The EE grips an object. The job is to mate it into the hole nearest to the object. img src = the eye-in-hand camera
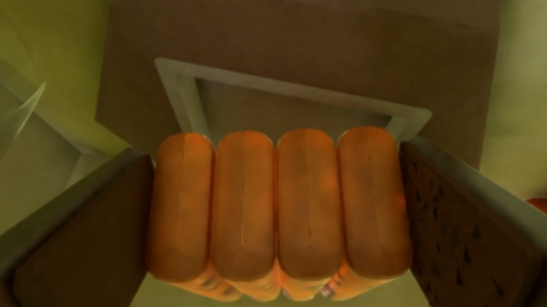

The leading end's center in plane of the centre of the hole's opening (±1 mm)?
No
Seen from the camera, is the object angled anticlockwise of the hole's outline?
Yes
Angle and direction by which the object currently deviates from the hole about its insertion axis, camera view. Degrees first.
5° counterclockwise
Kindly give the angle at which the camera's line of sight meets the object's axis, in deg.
65 degrees
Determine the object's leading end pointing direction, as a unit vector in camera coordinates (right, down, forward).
[-0.01, -0.95, 0.31]
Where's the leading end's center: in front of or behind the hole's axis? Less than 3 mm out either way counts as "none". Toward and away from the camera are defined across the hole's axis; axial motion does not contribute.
In front
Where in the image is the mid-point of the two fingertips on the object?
(274, 190)
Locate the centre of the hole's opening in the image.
(281, 159)
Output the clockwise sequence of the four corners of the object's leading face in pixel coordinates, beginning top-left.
(165, 130), (387, 122), (343, 212), (218, 215)
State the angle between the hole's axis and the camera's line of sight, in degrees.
61 degrees
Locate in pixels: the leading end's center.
(278, 182)
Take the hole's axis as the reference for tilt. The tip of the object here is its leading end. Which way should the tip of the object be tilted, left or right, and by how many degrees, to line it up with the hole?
Right, 12 degrees
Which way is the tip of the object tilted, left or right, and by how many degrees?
Left, 12 degrees
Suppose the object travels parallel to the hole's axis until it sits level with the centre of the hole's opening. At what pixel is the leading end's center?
(284, 152)
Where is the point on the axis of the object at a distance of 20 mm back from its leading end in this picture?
(279, 235)
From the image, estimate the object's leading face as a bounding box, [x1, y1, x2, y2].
[165, 122, 387, 215]
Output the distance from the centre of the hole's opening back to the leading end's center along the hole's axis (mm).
13 mm
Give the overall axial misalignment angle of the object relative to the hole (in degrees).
12 degrees
